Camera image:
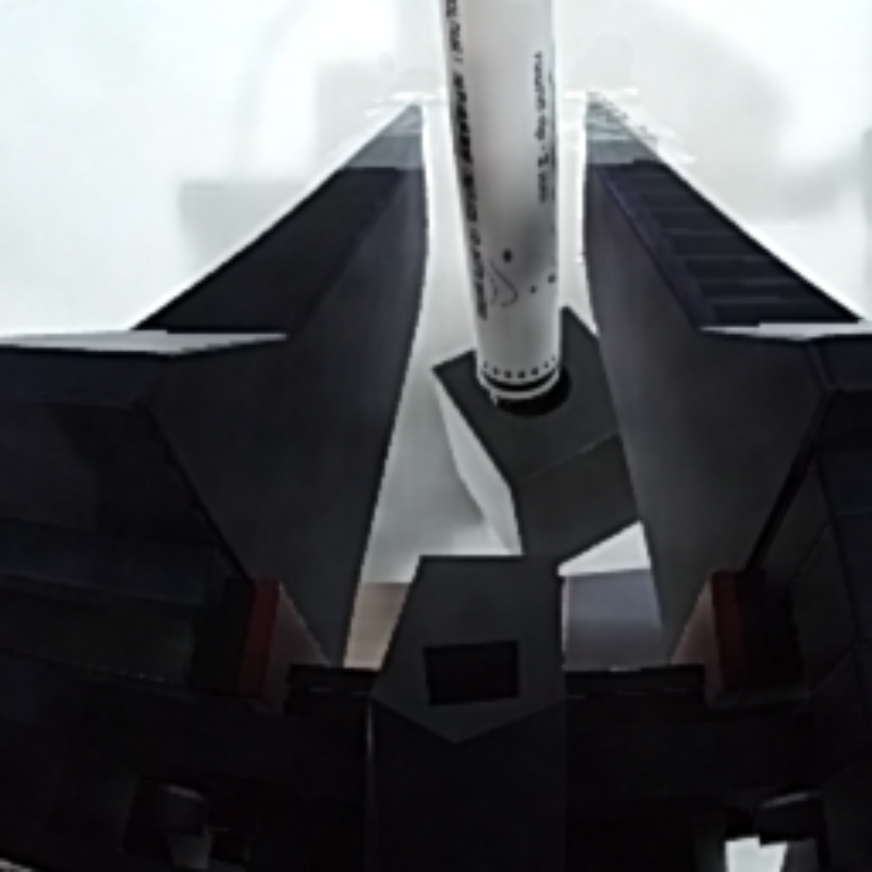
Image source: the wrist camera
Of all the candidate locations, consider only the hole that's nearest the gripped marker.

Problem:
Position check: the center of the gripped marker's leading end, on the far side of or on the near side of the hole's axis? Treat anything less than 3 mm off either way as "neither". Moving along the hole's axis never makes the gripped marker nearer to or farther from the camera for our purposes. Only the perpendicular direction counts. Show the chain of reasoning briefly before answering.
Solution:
Leading end at (519, 382), hole at (530, 385)
Gap along the axis ≈ 11.8 mm
Pushed straight in, it lands at (525, 419)
Its miss has a component of 32.3 px to the near side
Scale that way ≈ 3.72 px/mm
Offset = 32.3 / 3.72 = 8.7 mm
So: near side
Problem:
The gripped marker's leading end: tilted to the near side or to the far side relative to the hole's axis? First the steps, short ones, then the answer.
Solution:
If it were straight, the gripped marker would be seen about 41° from end-on
It's seen about 37° from end-on
Its tail end leans 41 - 37 = 4° to the near side, so its leading end points to the far side
So: far side
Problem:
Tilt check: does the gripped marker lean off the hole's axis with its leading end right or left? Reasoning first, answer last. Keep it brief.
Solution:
Leading end at (519, 382)
50 mm back along its center line: (507, 175)
If it were straight, that would be at (487, 165)
The difference has a component of 18.1 px right
At about 6.68 px/mm, that's 18.1 / 6.68 = 2.7 mm
Its tail end leans asin(2.7 / 50) = 3° that way, so its leading end points left
So: left
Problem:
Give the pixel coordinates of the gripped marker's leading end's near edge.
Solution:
(522, 408)
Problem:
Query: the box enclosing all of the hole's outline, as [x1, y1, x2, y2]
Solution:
[490, 356, 571, 417]
